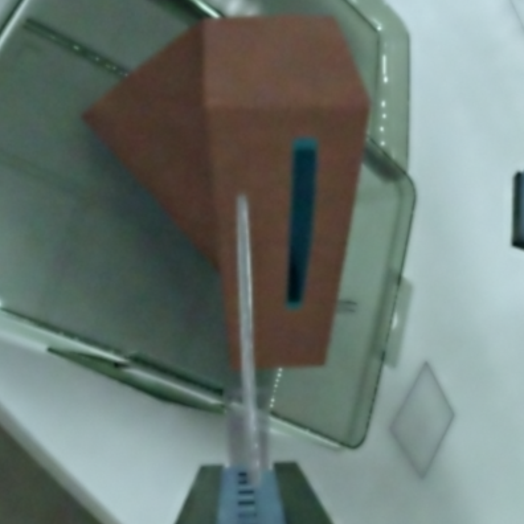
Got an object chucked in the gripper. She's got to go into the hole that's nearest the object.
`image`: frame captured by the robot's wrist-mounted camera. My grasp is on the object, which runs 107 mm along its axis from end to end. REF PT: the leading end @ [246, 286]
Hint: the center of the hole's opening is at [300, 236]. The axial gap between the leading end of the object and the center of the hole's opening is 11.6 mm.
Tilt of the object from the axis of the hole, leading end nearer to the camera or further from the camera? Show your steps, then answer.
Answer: If it were straight, the object would be seen about 51° from end-on
It's seen about 41° from end-on
Its back end leans 51 - 41 = 10° nearer to the camera, so its leading end points further from the camera
Answer: Further
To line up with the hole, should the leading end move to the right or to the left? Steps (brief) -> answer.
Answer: Leading end at [246, 286], hole at [300, 236]
Gap along the axis ≈ 11.6 mm
Pushed straight in, it lands at [243, 250]
Its miss has a component of 58.1 px to the left
Scale that way ≈ 4.19 px/mm
Offset = 58.1 / 4.19 = 13.9 mm
Answer: Right
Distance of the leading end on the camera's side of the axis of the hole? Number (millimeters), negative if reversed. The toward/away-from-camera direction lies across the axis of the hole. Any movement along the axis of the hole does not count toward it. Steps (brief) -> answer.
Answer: Leading end at [246, 286], hole at [300, 236]
Gap along the axis ≈ 11.6 mm
Pushed straight in, it lands at [243, 250]
Its miss has a component of 8.3 px further from the camera
Scale that way ≈ 2.79 px/mm
Offset = 8.3 / 2.79 = 3.0 mm
Answer: -3.0
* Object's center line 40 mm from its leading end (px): [256, 425]
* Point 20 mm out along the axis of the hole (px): [310, 300]
